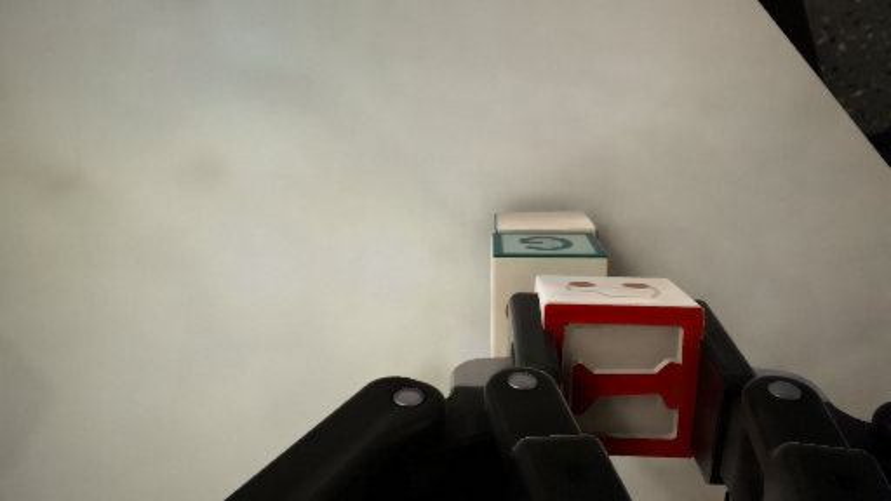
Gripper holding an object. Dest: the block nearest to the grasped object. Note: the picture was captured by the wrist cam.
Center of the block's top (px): (549, 311)
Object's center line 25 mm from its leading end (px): (616, 373)
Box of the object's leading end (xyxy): [531, 274, 669, 405]
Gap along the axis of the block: 25.0 mm
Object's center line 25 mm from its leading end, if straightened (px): (616, 383)
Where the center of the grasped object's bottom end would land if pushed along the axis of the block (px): (585, 307)
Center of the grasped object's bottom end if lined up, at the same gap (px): (558, 344)

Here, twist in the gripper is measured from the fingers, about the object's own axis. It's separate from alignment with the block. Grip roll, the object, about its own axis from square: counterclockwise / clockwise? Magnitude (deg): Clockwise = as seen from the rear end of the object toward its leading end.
Counterclockwise, 1°

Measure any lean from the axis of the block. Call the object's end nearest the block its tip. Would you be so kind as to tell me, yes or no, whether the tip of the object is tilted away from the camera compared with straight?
Yes
